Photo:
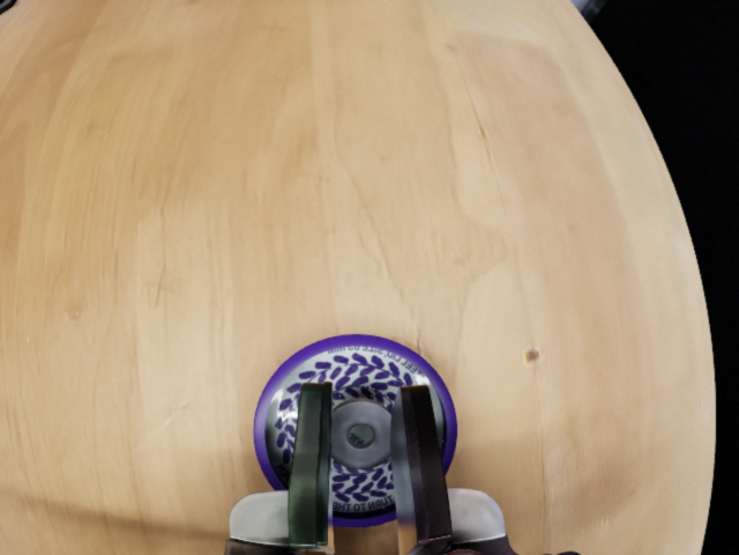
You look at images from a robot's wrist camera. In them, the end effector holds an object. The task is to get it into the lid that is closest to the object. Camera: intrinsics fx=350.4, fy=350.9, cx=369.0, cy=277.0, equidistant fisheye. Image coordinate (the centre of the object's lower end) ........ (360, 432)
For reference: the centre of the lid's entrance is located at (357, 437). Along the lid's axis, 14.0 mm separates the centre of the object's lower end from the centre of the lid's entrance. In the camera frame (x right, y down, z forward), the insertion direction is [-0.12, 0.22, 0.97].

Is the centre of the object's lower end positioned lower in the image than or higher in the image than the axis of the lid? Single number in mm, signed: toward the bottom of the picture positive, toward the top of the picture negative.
-5
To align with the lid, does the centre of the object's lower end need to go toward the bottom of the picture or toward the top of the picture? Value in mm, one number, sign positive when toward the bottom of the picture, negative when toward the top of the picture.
5
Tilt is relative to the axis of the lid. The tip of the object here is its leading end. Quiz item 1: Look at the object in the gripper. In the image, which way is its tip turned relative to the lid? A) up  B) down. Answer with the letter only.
A
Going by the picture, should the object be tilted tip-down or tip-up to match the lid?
tip-down
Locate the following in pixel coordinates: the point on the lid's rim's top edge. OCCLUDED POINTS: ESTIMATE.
(357, 346)
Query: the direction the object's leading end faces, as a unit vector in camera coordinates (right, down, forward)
[-0.09, 0.07, 0.99]
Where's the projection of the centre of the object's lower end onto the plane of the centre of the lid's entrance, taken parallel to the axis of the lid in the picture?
(356, 423)
